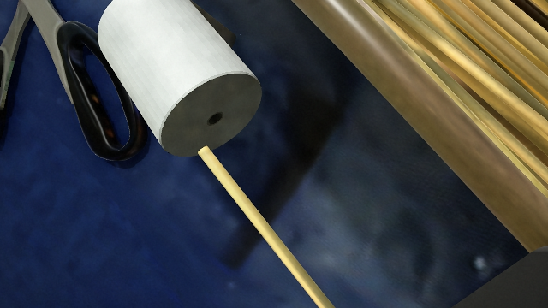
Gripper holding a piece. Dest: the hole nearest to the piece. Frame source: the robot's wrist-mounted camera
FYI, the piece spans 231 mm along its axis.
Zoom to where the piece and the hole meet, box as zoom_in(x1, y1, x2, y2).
zoom_in(120, 100, 280, 260)
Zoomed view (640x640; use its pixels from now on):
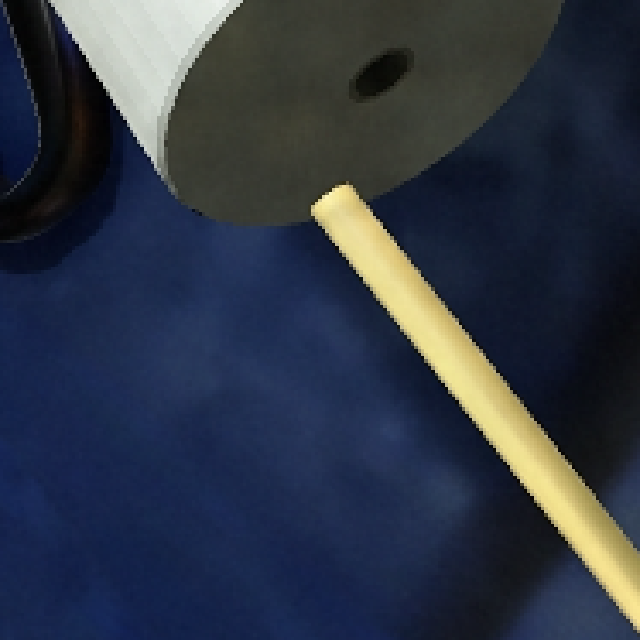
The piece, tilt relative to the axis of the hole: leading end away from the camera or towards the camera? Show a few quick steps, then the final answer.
If it were straight, the piece would be seen about 62° from end-on
It's seen about 77° from end-on
Its back end leans 77 - 62 = 15° away from the camera, so its leading end points towards the camera
=> Towards
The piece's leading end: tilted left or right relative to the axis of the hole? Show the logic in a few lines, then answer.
Leading end at (329, 198)
30 mm back along its center line: (563, 486)
If it were straight, that would be at (537, 498)
The difference has a component of 23.6 px right
At about 13.29 px/mm, that's 23.6 / 13.29 = 1.8 mm
Its back end leans asin(1.8 / 30) = 3° that way, so its leading end points left
=> Left
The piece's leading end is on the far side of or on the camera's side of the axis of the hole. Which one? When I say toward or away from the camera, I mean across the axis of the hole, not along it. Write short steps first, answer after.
Leading end at (329, 198), hole at (381, 74)
Gap along the axis ≈ 8.6 mm
Pushed straight in, it lands at (277, 122)
Its miss has a component of 18.4 px towards the camera
Scale that way ≈ 6.33 px/mm
Offset = 18.4 / 6.33 = 2.9 mm
=> Camera's side
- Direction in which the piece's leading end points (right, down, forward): [-0.64, -0.77, 0.07]
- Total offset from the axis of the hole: 9.9 mm
